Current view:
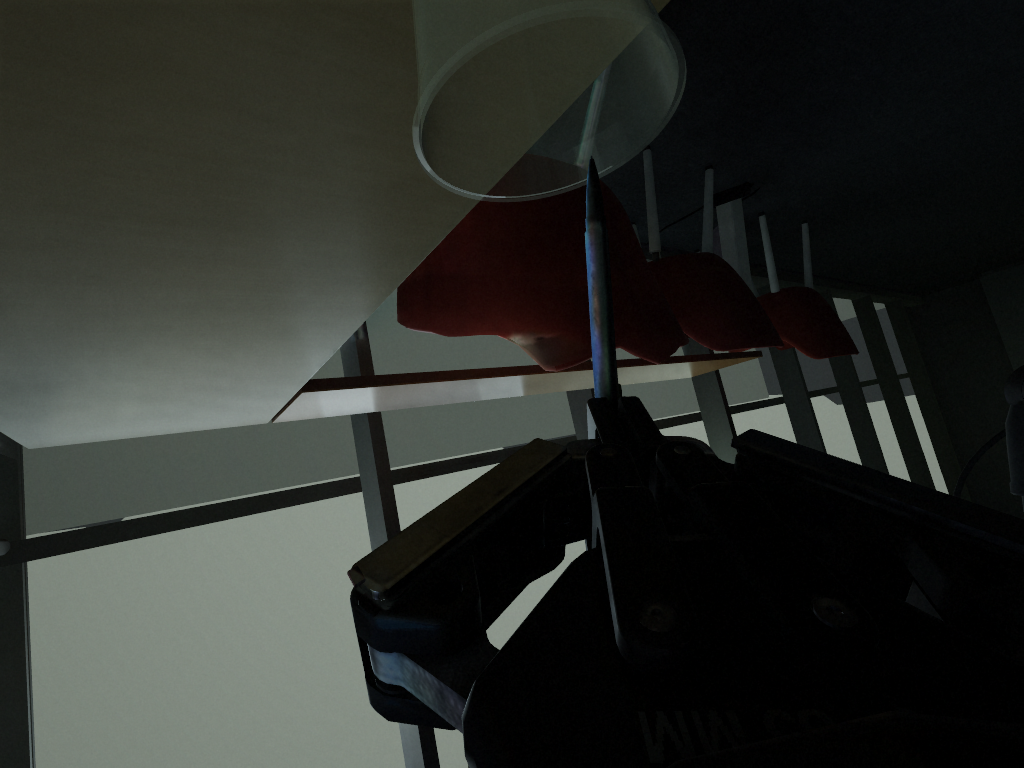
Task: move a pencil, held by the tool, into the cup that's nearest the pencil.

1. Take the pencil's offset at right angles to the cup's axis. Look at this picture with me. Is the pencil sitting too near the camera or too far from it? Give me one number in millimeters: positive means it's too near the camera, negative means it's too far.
-21.3 mm
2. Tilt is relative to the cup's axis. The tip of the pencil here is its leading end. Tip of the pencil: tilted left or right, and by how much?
Right by 10°
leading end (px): [591, 156]
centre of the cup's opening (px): [548, 129]
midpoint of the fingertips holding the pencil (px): [610, 421]
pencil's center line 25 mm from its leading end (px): [595, 217]
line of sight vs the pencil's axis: 59°
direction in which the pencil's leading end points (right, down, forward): [-0.04, -0.99, 0.11]
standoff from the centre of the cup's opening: 2.4 mm
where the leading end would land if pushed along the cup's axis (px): [590, 150]
